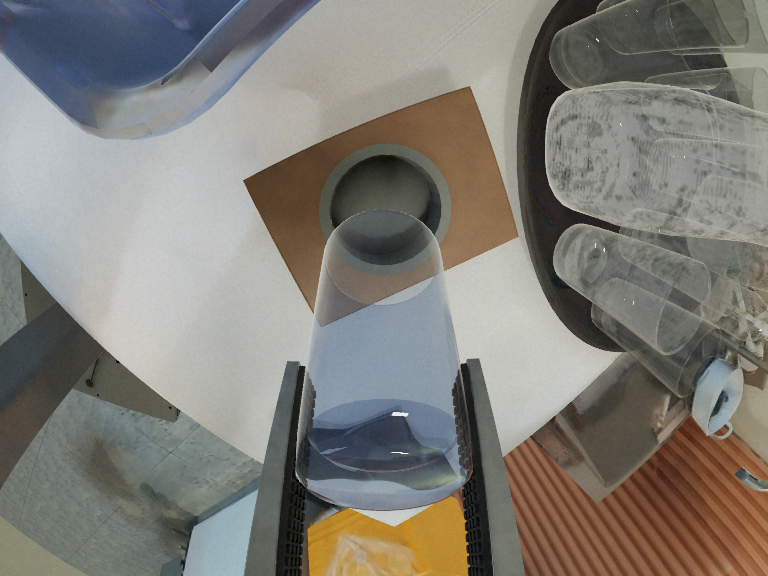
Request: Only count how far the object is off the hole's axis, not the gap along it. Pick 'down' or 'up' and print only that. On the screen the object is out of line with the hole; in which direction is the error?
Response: down

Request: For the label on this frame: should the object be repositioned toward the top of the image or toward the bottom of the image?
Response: Top

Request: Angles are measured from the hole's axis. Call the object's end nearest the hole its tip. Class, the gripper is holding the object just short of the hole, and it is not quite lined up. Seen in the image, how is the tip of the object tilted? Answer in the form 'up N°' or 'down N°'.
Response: up 15.4°

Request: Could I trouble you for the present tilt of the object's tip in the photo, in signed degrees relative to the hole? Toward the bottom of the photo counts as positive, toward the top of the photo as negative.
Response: -15.4°

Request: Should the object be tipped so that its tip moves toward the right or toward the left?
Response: Its tip should move toward the left.

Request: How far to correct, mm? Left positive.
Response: -5.4 mm

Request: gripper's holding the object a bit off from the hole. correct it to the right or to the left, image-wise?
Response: to the right
